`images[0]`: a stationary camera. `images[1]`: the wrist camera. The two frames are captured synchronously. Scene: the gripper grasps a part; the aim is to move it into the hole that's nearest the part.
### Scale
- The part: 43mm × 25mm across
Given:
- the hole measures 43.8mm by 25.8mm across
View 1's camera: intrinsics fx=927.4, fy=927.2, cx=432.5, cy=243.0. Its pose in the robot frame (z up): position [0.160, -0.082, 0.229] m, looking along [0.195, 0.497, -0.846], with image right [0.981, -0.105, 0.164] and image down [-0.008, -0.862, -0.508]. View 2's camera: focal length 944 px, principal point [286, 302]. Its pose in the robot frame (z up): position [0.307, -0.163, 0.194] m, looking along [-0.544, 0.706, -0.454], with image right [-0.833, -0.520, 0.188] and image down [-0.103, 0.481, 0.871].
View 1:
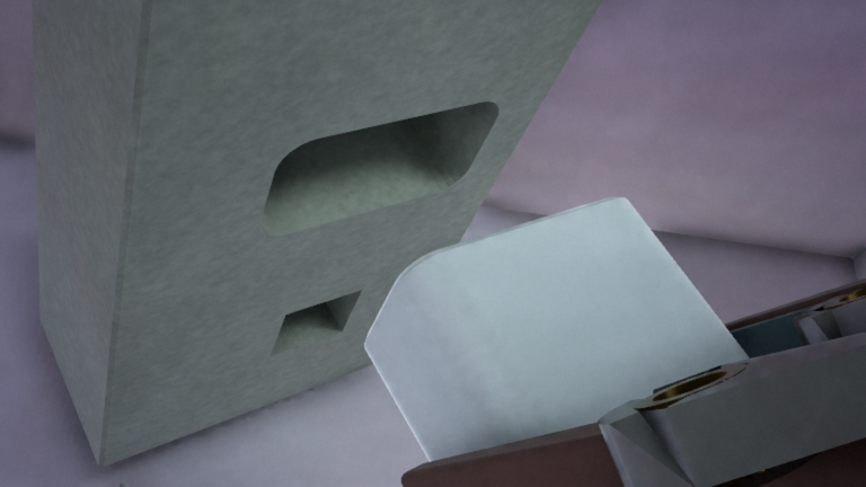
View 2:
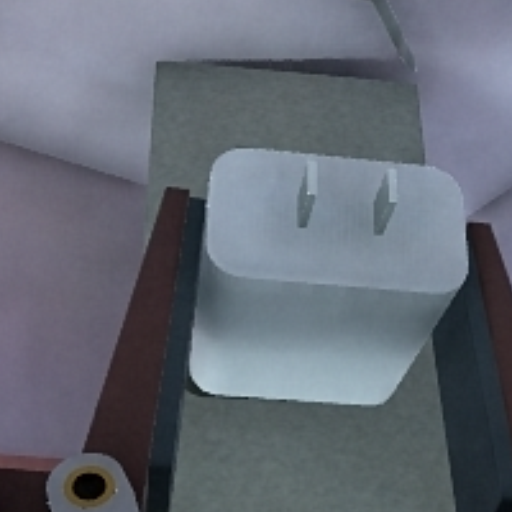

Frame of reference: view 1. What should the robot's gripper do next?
Move the part 7.0 mm left and 11.7 mm farther from the camera. Then guide it straight in.
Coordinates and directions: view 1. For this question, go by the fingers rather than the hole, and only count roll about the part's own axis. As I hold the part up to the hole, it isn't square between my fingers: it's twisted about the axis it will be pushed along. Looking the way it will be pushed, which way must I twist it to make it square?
Clockwise
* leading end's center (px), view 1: [496, 268]
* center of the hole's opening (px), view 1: [382, 169]
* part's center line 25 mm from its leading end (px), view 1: [592, 410]
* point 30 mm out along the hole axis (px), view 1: [469, 311]
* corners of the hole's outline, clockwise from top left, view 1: [282, 146], [509, 96], [459, 186], [253, 243]
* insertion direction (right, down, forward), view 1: [-0.49, -0.79, 0.38]
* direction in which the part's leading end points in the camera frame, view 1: [-0.50, -0.77, 0.39]
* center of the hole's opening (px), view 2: [269, 351]
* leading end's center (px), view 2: [293, 346]
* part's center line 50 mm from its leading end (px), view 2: [338, 219]
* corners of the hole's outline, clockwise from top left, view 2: [182, 300], [354, 310], [359, 404], [177, 396]
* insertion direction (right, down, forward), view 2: [-0.15, 0.48, 0.86]
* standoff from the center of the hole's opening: 30.2 mm
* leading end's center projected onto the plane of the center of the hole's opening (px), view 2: [274, 402]
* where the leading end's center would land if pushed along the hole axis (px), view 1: [400, 117]
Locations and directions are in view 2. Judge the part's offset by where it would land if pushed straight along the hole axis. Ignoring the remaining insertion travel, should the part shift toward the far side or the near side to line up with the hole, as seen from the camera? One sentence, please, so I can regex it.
It should shift toward the far side.
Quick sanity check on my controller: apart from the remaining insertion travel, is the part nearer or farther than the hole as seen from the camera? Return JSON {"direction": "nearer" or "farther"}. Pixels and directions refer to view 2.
{"direction": "nearer"}
